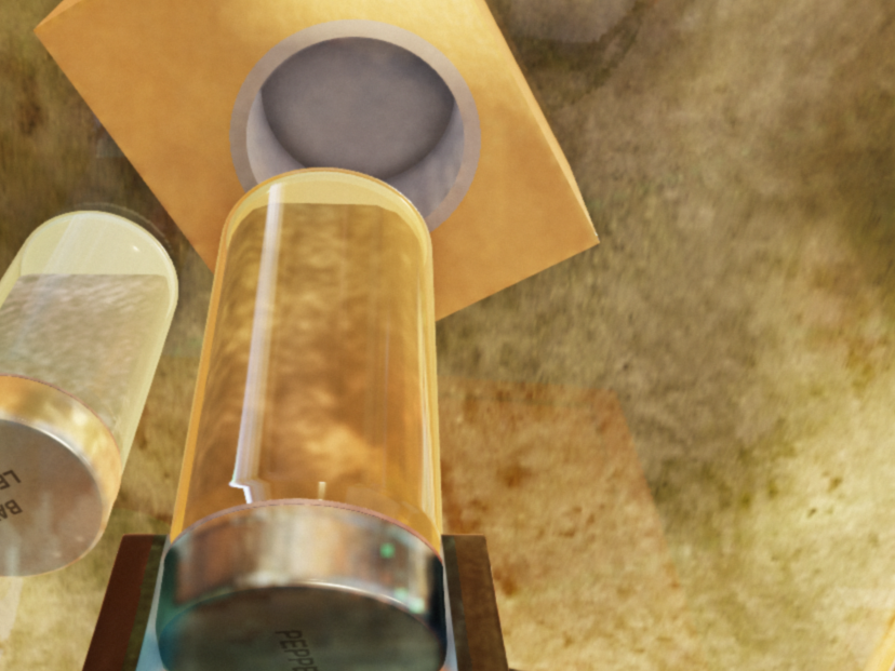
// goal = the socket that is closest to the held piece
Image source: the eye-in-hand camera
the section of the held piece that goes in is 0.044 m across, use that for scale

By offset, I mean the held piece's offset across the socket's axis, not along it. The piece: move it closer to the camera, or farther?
Closer

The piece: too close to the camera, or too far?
Too far

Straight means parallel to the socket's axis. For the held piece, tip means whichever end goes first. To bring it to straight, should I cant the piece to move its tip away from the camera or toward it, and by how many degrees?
Tip away from the camera, 15.4°

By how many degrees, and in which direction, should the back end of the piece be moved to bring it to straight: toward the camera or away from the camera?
15.4°, toward the camera

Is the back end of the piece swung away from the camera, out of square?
Yes

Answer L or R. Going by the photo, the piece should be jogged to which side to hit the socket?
R
